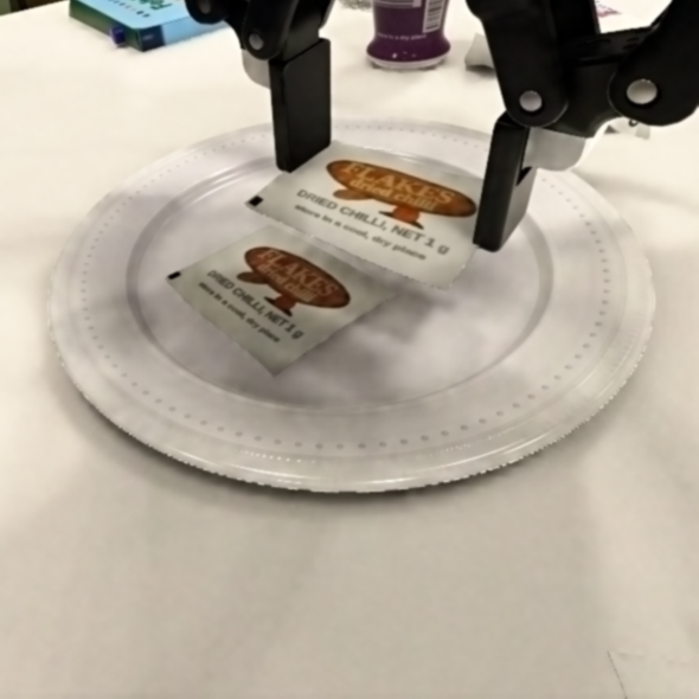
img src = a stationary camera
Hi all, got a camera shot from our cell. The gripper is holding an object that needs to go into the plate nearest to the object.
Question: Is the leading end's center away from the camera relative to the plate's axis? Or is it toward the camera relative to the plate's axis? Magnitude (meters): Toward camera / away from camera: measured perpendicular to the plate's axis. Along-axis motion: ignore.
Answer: toward, 0.0184 m
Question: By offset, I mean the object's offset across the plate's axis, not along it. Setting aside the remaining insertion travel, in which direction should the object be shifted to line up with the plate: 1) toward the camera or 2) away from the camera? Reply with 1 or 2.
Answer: 2
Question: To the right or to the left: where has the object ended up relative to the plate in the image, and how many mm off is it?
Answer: To the right, 16.4 mm
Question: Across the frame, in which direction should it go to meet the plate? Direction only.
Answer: left
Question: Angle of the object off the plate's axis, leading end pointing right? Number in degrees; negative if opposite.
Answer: -1
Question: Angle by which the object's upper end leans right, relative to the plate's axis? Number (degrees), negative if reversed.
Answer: +1
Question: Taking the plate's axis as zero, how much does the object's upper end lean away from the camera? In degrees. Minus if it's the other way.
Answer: -4
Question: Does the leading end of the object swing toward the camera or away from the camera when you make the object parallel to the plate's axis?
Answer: toward
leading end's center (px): x=379, y=204
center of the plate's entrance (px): x=327, y=230
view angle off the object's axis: 53°
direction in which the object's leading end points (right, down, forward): [0.10, 0.76, 0.65]
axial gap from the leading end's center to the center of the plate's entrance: 0.0221 m
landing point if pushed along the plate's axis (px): x=378, y=263
